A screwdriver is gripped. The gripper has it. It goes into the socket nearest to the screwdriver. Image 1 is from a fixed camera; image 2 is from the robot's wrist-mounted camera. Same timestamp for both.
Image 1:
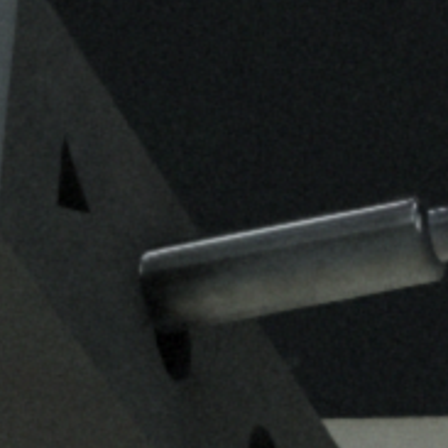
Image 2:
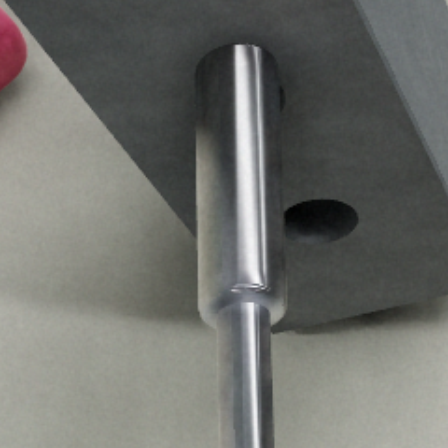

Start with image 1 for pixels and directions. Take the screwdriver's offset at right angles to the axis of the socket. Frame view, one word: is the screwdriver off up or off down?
up

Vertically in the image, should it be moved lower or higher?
Lower

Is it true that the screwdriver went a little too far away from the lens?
No

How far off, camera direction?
3.6 mm too close to the camera.

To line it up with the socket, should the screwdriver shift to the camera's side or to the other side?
the other side
